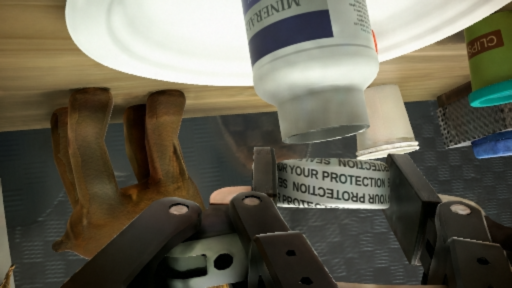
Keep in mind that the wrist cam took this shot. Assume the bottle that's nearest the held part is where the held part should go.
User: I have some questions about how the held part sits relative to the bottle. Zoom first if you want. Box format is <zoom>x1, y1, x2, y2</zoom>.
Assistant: <zoom>250, 70, 460, 280</zoom>
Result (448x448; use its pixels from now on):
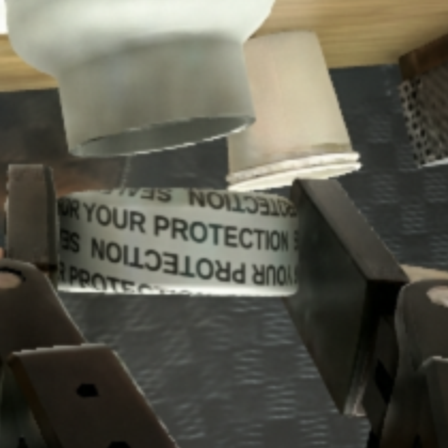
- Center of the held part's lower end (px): [171, 198]
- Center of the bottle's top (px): [161, 138]
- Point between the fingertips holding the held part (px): [164, 224]
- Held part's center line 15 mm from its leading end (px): [171, 291]
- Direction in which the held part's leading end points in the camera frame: [0.02, -0.99, 0.12]
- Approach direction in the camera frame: [-0.15, -0.98, 0.15]
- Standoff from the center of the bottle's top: 11.0 mm
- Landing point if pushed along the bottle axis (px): [160, 132]
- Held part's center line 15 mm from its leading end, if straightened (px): [187, 290]
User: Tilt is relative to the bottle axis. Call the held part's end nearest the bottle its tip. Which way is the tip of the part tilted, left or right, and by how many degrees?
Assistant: Right, 10 degrees
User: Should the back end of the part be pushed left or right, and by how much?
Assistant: Right, 10°
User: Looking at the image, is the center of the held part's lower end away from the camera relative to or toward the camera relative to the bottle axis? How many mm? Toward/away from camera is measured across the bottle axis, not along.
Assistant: Hard to tell from this view: probably between 14.0 mm toward and 3.0 mm toward. A closer look or another angle would help.
